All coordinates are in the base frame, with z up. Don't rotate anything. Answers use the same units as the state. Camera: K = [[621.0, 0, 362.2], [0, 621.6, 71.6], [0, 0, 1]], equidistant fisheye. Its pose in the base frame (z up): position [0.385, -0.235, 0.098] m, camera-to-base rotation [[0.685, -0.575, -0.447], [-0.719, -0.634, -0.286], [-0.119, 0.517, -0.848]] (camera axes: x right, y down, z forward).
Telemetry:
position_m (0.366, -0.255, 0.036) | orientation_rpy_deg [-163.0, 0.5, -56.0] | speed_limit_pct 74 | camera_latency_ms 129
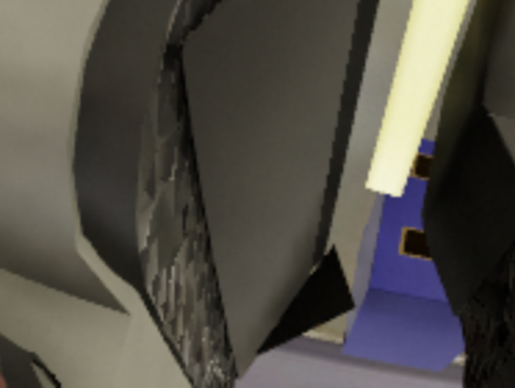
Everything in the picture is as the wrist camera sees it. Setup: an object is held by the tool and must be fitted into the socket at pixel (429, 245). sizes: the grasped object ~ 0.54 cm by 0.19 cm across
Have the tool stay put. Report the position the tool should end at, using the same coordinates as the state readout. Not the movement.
(0.366, -0.255, 0.036)
